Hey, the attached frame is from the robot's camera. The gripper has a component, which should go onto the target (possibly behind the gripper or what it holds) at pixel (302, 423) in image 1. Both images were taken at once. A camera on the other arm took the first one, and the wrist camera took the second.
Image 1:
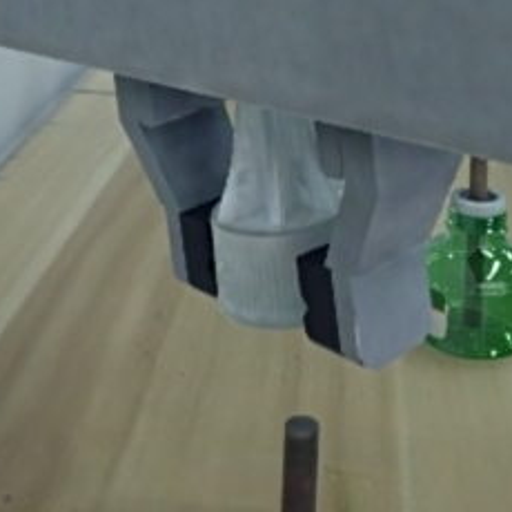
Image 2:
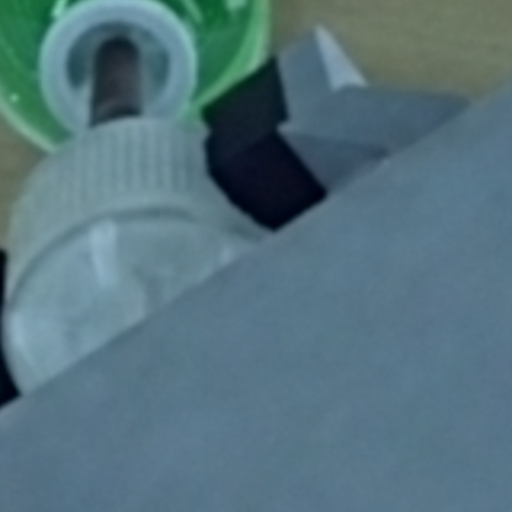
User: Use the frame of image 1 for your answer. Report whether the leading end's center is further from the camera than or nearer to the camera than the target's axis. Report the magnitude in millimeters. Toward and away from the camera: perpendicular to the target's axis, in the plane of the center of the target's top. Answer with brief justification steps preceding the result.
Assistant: Image 1: leading end at [294, 292], target at [302, 423]
Image 2: leading end at [149, 238], target at [116, 129]
Let g be the gap along the axis, d the offset away from image 1's camera, and s the offset to the right in image 1
s ≈ -2.6 mm
In image 1 it looks 22.0 mm out along the axis: 0.87 g + 0.49 d = 22.0
In image 2 it looks 3.8 mm across the axis (right is positive): -1.0 d + 0.05 s = 3.8
Solving: g = 27.5 mm, d = -3.9 mm
Answer: Nearer, 3.9 mm
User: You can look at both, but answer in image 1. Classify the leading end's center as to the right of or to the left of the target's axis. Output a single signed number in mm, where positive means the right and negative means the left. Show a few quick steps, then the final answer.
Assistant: Leading end at [294, 292], target at [302, 423]
Gap along the axis ≈ 27.5 mm
Pushed straight on, it lands at [288, 434]
Its miss has a component of 13.5 px to the left
Scale that way ≈ 5.2 px/mm
Offset = 13.5 / 5.2 = 2.6 mm
Answer: -2.6
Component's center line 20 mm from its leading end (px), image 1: [282, 189]
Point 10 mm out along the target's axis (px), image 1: [304, 373]
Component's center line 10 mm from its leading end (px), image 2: [151, 292]
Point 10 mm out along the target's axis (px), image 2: [115, 157]
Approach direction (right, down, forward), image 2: [-0.08, -0.27, 0.96]
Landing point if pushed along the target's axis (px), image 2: [147, 152]
